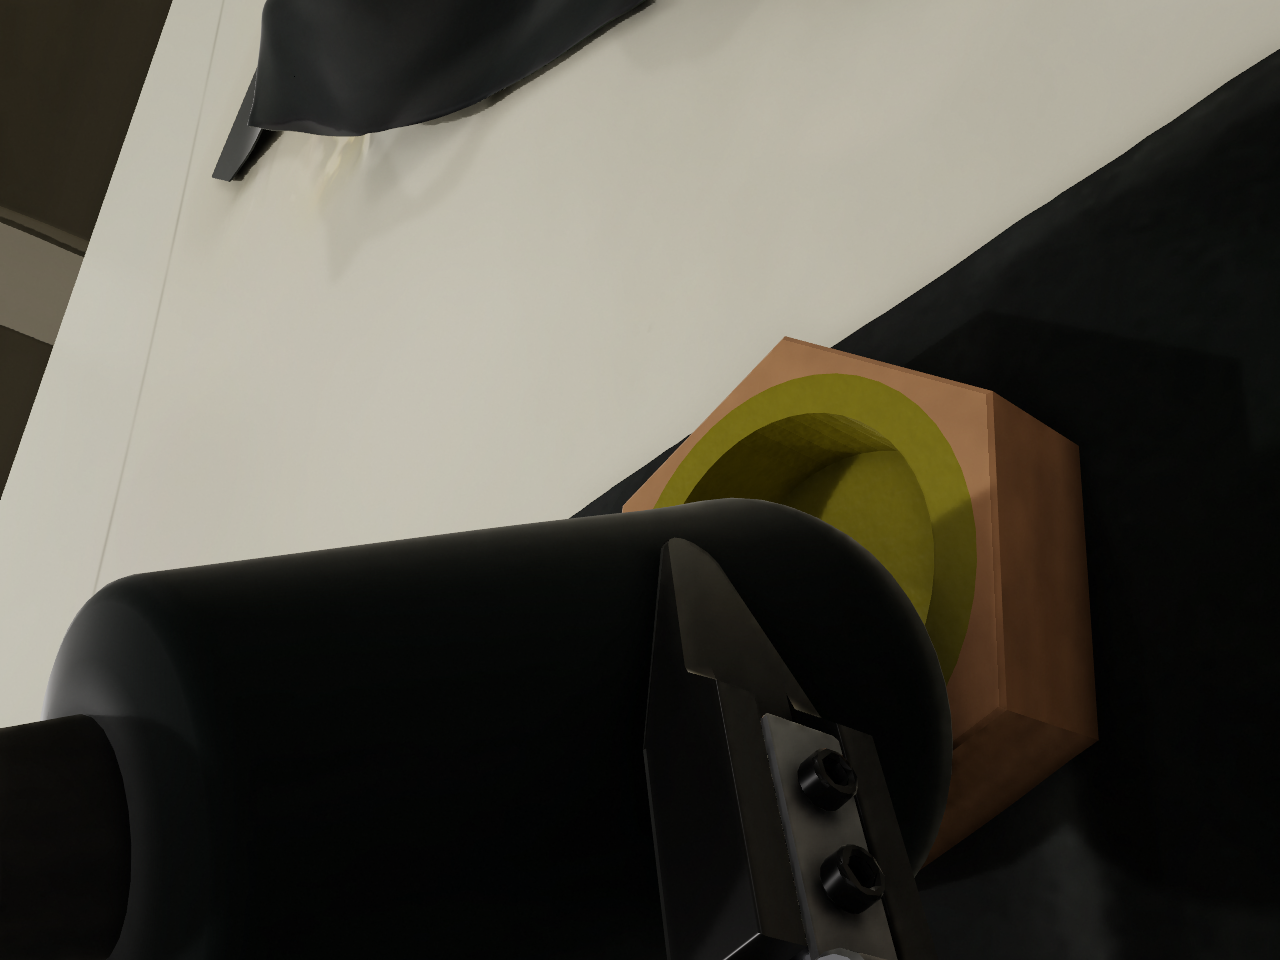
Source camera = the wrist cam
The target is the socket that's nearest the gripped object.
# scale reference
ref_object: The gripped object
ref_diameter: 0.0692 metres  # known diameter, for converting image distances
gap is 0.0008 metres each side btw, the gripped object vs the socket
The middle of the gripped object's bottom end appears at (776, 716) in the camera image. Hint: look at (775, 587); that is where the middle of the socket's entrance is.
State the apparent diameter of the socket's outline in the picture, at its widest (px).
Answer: 373
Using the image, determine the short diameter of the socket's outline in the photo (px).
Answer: 272
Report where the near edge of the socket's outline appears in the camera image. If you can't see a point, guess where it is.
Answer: (924, 626)
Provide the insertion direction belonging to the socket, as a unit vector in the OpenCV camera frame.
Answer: [0.73, 0.30, 0.62]
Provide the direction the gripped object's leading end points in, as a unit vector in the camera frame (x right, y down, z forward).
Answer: [0.72, 0.03, 0.70]
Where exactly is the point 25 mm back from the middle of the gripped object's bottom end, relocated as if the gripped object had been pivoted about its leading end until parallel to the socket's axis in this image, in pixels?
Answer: (664, 686)
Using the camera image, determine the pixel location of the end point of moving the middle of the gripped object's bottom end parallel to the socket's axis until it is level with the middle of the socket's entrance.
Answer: (856, 737)
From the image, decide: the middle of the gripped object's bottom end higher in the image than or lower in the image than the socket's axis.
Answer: Lower
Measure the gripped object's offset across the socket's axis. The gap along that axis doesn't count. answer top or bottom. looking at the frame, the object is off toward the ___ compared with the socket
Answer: bottom
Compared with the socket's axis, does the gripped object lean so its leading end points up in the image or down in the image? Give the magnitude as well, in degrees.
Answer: 15° up
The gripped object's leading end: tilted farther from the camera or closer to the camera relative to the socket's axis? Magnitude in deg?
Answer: 6° farther
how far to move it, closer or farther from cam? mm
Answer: farther, 29 mm
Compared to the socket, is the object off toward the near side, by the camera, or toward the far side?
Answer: Toward the near side, 29 mm.
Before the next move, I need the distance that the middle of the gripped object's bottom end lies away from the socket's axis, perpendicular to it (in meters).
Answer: 0.036
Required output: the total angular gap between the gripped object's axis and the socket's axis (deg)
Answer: 16
